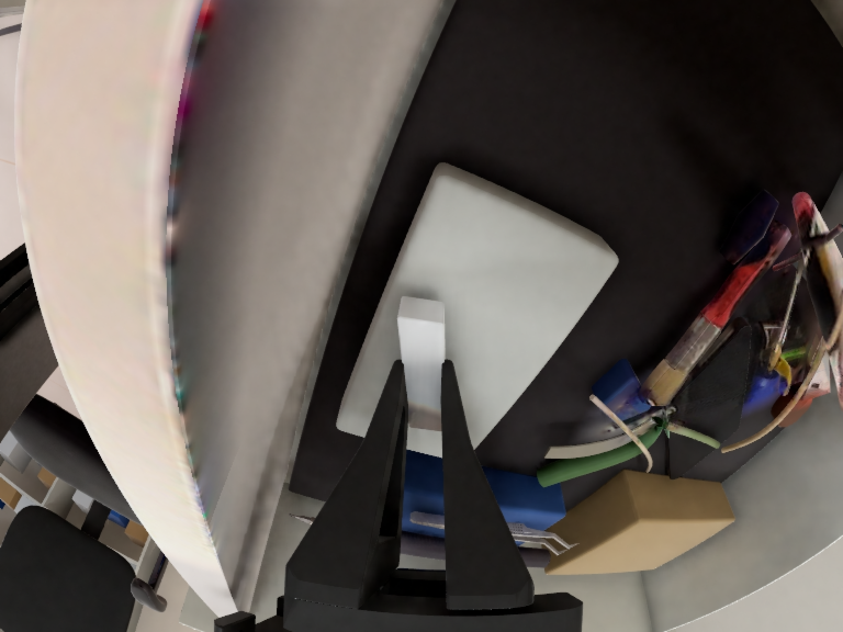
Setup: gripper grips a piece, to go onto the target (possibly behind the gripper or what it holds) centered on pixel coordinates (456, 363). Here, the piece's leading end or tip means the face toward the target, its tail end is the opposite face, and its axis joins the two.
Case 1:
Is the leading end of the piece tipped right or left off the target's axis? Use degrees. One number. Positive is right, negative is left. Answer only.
0.9
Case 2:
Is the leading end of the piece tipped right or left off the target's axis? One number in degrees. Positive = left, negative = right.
-0.9
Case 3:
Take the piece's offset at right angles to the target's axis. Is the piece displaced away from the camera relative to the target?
No
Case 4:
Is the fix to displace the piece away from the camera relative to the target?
Yes
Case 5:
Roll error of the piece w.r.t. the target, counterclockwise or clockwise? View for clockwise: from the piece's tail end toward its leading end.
Counterclockwise
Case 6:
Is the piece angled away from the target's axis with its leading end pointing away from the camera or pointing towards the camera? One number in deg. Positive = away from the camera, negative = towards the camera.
1.2
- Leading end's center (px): (426, 358)
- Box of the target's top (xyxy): [335, 175, 622, 464]
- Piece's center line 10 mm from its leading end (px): (424, 376)
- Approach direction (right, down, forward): [0.04, -0.58, 0.81]
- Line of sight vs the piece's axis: 40.6 deg
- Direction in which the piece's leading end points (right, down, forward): [0.06, -0.56, 0.83]
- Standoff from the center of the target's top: 5 mm
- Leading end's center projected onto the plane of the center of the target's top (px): (426, 349)
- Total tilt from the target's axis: 1.5 deg
